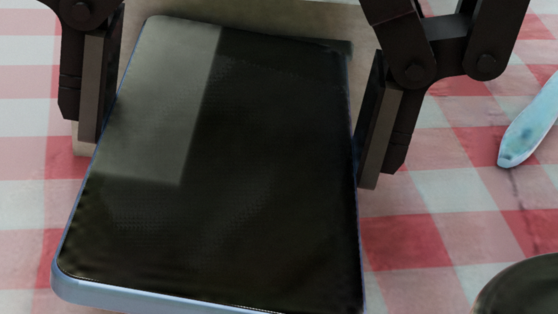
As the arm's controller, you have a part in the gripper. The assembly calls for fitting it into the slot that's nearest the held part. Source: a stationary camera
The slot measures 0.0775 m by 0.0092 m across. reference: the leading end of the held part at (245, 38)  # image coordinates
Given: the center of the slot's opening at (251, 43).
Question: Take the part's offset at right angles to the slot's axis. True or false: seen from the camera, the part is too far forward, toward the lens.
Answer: True

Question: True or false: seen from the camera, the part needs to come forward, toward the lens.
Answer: False
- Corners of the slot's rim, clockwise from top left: (149, 23), (354, 41), (352, 62), (149, 44)
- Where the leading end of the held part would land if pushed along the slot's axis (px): (245, 36)
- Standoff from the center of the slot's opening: 1.1 mm

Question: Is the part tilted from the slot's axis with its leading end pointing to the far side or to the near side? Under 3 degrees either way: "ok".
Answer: Far side

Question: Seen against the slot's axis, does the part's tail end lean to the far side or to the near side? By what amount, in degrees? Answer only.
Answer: Near side, 4.6 degrees

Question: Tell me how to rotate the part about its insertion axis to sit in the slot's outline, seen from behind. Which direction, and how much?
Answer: Counterclockwise, 5.7 degrees

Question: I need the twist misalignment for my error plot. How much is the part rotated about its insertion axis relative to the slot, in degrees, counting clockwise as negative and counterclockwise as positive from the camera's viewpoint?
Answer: -5.7°
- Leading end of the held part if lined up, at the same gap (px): (251, 44)
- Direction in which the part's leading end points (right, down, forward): [0.00, -0.47, 0.88]
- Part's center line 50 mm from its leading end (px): (237, 97)
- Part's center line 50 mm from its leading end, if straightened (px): (236, 108)
